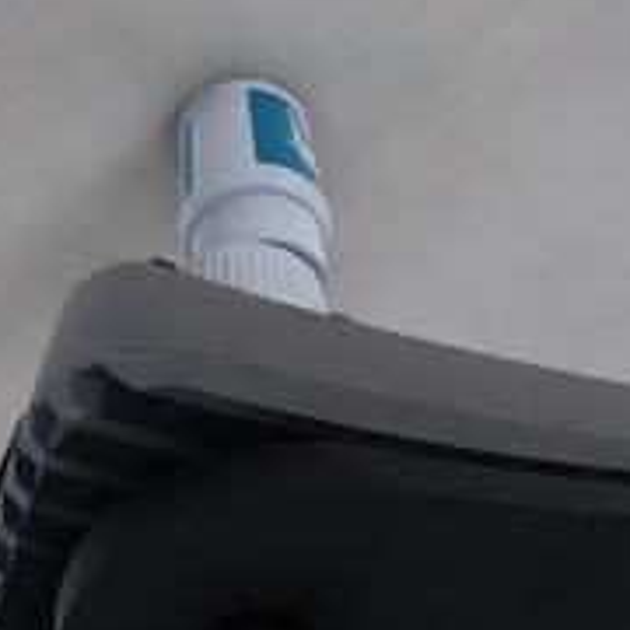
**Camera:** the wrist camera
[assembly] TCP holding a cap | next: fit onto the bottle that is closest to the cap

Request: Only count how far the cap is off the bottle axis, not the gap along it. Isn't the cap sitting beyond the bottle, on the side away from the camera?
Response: Yes
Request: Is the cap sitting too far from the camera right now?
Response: Yes
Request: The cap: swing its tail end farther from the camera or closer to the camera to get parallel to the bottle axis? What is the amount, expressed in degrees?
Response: farther, 3°
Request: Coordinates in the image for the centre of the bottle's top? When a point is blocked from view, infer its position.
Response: (261, 290)
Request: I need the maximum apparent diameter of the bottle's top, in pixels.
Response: 137 px
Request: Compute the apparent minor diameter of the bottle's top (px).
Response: 98 px
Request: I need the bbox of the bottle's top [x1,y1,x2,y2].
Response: [193, 238, 329, 336]
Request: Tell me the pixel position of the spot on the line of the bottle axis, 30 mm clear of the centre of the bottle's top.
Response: (273, 390)
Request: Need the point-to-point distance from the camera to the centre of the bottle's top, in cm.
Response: 19.0 cm
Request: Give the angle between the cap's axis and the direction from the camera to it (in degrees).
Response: 41°
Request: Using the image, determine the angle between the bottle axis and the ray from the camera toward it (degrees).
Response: 43°
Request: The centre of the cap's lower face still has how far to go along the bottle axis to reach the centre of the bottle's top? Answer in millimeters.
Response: 1 mm
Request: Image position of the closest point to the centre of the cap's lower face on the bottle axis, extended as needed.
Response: (262, 294)
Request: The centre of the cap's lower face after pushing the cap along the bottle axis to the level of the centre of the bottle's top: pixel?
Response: (243, 299)
